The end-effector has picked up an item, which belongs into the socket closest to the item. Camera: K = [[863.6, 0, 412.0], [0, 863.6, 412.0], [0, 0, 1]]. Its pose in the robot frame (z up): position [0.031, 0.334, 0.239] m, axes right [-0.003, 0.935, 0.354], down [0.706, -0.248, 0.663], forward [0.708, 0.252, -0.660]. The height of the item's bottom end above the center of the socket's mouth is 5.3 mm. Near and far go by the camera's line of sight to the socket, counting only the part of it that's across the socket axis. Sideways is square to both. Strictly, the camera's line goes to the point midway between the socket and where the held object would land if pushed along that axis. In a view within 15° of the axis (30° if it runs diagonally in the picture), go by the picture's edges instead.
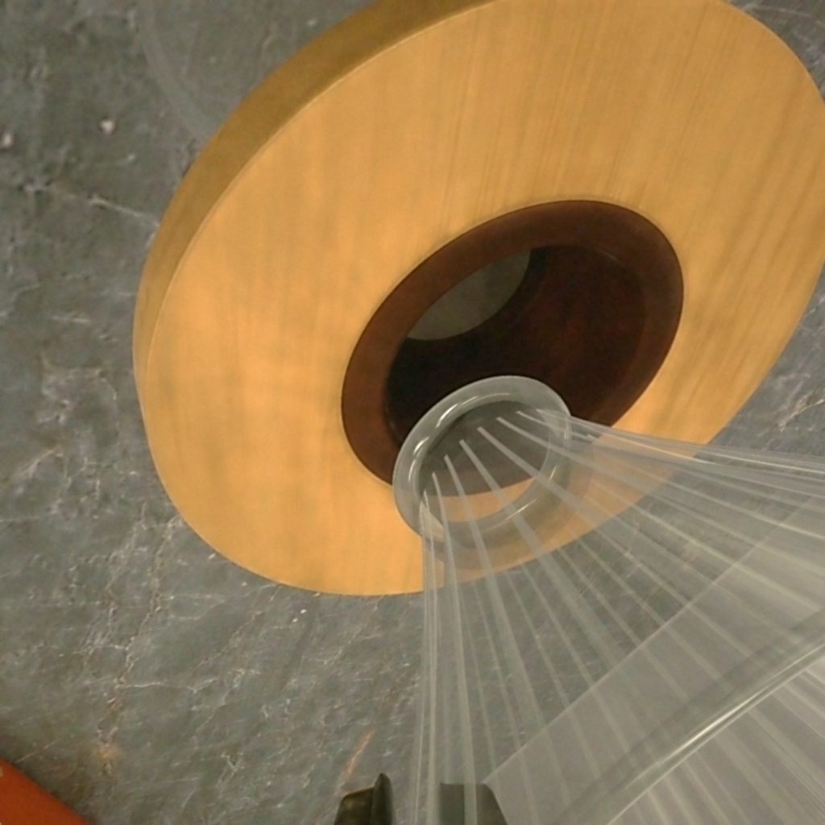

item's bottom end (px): (481, 459)
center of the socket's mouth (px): (519, 368)
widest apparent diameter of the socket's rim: 286 px
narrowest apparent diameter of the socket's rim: 183 px
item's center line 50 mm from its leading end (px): (659, 678)
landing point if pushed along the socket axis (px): (469, 438)
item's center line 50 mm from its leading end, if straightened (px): (635, 723)

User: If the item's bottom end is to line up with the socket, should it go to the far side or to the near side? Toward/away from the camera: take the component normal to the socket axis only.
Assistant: near side

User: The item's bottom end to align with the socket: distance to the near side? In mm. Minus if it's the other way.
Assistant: +9

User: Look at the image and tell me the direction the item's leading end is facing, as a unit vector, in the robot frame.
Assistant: [0.18, -0.04, -0.98]

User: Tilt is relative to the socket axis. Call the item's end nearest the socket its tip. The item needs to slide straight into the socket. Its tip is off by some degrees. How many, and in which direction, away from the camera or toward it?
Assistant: 8 degrees, away from the camera.

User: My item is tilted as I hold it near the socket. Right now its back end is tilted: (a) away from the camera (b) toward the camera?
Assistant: b

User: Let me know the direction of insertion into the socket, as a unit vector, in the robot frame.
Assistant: [0.00, 0.00, -1.00]

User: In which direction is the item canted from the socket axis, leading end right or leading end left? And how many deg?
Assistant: left, 7 degrees

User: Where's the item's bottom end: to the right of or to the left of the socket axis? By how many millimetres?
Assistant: left, 14 mm

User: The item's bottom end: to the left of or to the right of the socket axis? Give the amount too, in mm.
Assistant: left, 14 mm

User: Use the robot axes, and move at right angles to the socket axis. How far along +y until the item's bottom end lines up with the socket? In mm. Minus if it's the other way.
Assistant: +8

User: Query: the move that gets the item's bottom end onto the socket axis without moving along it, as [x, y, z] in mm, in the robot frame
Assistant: [-13.9, 8.3, 0.0]

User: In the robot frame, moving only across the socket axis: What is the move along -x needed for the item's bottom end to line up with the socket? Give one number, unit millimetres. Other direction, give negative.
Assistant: +14
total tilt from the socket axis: 11 degrees
